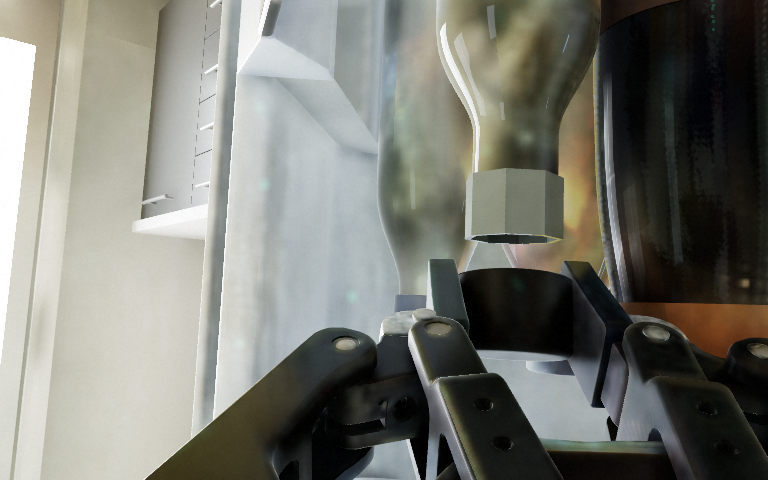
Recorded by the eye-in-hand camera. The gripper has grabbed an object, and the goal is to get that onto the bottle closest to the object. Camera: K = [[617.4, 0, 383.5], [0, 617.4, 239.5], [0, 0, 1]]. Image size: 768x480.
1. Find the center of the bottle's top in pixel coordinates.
(512, 239)

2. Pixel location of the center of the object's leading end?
(512, 279)

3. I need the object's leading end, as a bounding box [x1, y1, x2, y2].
[454, 267, 573, 289]

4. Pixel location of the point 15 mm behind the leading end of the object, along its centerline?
(511, 336)

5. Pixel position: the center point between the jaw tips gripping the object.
(503, 294)

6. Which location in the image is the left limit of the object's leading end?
(453, 277)

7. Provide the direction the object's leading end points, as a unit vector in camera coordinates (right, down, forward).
[0.07, -0.97, 0.24]

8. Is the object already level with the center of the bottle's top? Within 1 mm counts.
no

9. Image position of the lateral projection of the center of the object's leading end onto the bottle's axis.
(511, 279)

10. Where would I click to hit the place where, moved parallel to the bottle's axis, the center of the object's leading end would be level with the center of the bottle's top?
(513, 239)

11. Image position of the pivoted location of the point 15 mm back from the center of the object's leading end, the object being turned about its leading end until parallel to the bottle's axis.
(512, 337)

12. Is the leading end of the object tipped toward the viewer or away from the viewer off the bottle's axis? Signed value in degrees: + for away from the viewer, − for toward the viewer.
9

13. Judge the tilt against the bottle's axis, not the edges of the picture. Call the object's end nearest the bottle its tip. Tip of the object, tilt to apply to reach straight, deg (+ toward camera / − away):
9°

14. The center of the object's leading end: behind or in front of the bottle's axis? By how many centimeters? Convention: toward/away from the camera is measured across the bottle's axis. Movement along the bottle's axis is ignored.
Can't tell exactly from this view: somewhere between 0.60 cm in front and 0.50 cm behind. I'd look again from closer, or from another side.
